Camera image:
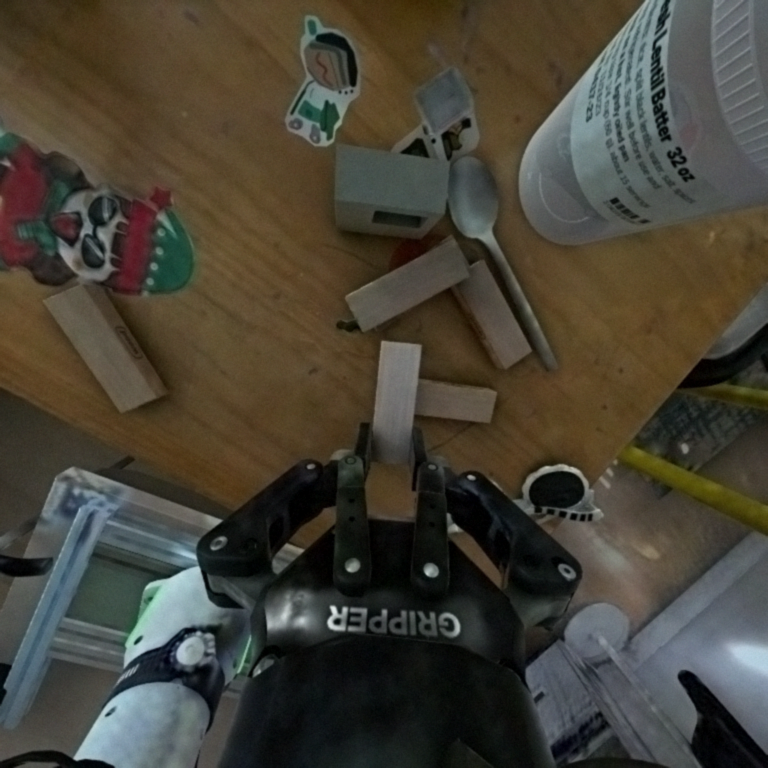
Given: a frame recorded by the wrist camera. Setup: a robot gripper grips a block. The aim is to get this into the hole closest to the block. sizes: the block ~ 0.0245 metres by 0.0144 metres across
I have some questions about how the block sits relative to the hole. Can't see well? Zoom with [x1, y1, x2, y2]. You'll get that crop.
[270, 130, 610, 470]
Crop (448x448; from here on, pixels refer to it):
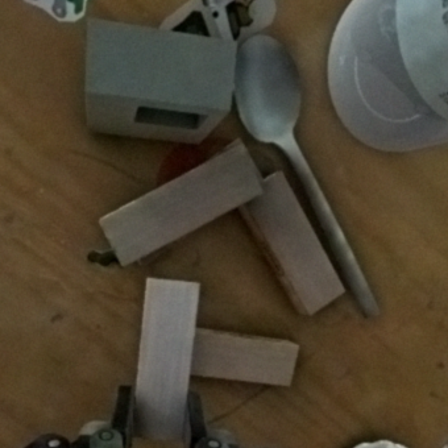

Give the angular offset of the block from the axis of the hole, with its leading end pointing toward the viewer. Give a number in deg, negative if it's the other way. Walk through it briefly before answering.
If it were straight, the block would be seen about 93° from end-on
It's seen about 89° from end-on
Its back end leans 93 - 89 = 4° toward the viewer, so its leading end points away from the viewer
=> -4

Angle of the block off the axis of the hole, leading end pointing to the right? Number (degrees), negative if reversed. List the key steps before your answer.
Leading end at (173, 280)
50 mm back along its center line: (161, 384)
If it were straight, that would be at (164, 382)
The difference has a component of 2.6 px to the left
At about 2.05 px/mm, that's 2.6 / 2.05 = 1.3 mm
Its back end leans asin(1.3 / 50) = 1° that way, so its leading end points to the right
=> 1

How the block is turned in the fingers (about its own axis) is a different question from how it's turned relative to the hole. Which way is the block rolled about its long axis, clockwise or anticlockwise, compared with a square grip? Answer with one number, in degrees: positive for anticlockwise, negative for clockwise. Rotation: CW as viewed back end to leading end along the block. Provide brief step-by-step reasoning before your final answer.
Across its leading end, its midline runs from (147, 277) to (198, 283)
Square in the fingers, that would run from (147, 277) to (198, 283)
So it's rolled about 0°
=> 0

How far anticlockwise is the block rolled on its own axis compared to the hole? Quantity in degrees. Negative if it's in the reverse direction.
9

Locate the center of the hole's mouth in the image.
(169, 118)

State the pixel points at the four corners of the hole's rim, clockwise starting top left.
(138, 106), (209, 115), (197, 129), (133, 121)

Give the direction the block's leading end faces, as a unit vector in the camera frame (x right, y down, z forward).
[0.10, -0.99, -0.12]

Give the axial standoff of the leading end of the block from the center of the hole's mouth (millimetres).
69.7 mm

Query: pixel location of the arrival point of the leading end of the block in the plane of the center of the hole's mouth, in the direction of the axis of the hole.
(186, 120)
